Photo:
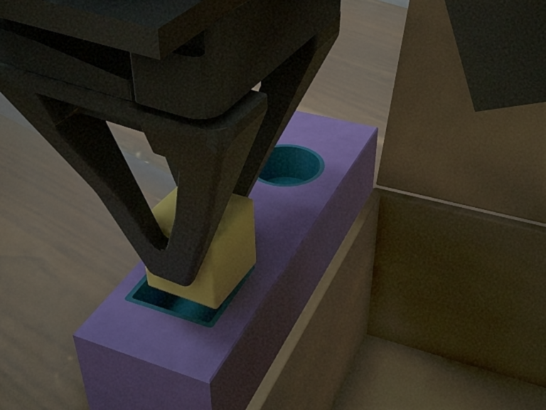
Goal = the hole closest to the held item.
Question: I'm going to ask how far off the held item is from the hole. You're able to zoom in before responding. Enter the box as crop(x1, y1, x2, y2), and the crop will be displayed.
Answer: crop(90, 130, 370, 410)
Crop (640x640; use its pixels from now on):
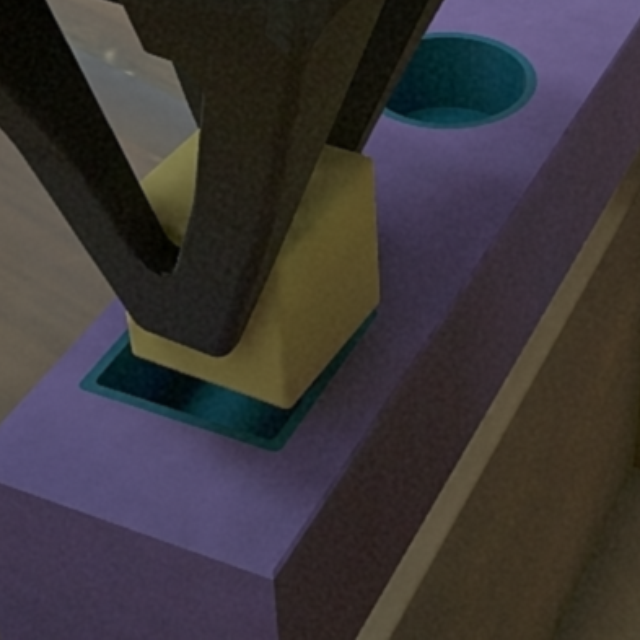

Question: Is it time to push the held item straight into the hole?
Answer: Not yet. Roll the held item 4° counterclockwise, as seen from its rear end. Shift the held item 4 mm left. Then slide it straight in.

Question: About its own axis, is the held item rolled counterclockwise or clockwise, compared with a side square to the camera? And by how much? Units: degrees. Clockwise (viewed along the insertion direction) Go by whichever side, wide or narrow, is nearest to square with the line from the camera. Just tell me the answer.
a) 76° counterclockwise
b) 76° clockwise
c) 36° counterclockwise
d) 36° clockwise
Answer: d

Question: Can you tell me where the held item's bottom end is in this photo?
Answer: (258, 329)

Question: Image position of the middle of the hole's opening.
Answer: (231, 348)

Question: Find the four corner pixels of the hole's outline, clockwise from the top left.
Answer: (195, 265), (364, 314), (273, 441), (93, 383)

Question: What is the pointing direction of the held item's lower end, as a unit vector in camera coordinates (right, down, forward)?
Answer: [0.02, 0.82, 0.57]

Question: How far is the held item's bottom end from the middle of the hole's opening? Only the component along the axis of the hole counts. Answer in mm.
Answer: 4 mm

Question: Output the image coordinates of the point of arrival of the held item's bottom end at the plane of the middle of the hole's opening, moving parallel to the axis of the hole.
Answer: (260, 348)

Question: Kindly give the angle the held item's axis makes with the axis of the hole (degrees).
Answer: 1°
